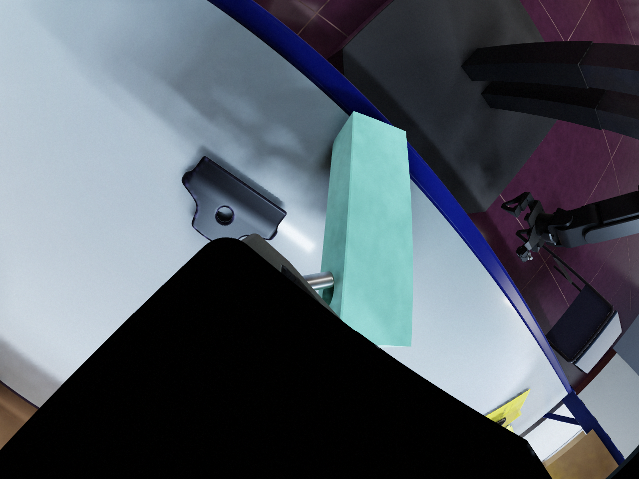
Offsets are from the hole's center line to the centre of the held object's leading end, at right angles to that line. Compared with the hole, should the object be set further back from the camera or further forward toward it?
Further back

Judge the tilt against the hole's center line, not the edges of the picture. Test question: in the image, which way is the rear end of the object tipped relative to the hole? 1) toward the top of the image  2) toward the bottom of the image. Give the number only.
2

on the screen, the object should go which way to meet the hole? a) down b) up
a

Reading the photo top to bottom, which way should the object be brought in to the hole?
Toward the bottom
